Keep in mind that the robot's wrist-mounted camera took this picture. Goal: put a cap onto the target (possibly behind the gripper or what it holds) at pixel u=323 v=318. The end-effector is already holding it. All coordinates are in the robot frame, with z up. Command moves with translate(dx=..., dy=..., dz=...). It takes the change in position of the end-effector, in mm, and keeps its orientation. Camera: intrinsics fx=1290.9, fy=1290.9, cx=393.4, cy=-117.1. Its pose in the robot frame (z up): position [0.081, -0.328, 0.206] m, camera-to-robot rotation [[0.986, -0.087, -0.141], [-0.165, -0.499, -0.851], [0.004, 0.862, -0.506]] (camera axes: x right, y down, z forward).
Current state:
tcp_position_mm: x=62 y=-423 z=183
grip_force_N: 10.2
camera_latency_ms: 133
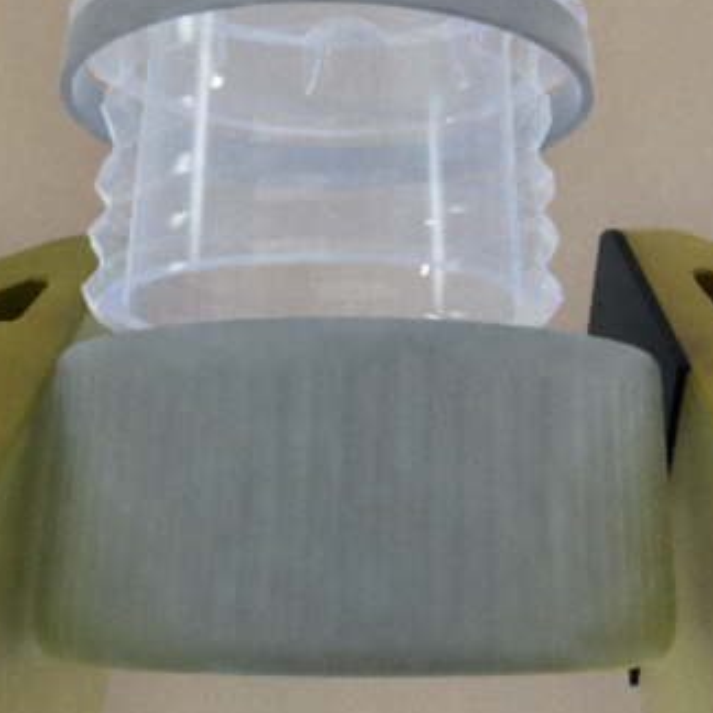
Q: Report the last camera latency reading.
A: 133 ms
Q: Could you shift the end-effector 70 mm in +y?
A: translate(dx=0, dy=70, dz=0)
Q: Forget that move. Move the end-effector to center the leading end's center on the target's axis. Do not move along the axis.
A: translate(dx=-2, dy=0, dz=0)
